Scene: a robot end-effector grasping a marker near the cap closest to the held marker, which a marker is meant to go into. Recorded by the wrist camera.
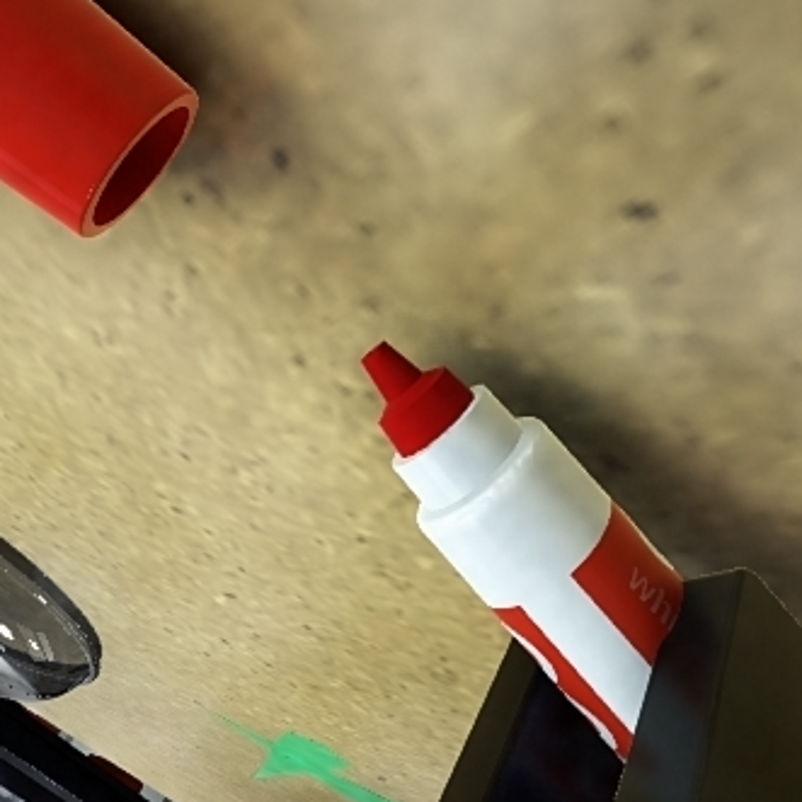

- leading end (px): [372, 350]
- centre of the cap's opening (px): [142, 167]
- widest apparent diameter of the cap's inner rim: 149 px
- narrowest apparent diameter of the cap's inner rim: 37 px
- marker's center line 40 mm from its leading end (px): [628, 641]
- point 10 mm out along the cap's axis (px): [233, 238]
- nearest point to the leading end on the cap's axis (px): [378, 351]
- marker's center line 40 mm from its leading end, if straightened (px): [655, 570]
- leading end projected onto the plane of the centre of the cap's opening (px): [146, 175]
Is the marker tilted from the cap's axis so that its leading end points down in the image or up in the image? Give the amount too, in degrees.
up, 10.7°
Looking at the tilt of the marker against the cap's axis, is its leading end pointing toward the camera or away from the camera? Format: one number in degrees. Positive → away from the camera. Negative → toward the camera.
+6.7
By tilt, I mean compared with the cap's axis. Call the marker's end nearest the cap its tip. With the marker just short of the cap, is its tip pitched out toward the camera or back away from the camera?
Back away from the camera
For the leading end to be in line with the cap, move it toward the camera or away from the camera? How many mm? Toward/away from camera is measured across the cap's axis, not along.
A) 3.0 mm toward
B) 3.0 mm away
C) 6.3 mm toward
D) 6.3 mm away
A
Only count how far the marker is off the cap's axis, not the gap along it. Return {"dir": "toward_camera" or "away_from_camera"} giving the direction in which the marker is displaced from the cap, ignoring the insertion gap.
{"dir": "away_from_camera"}
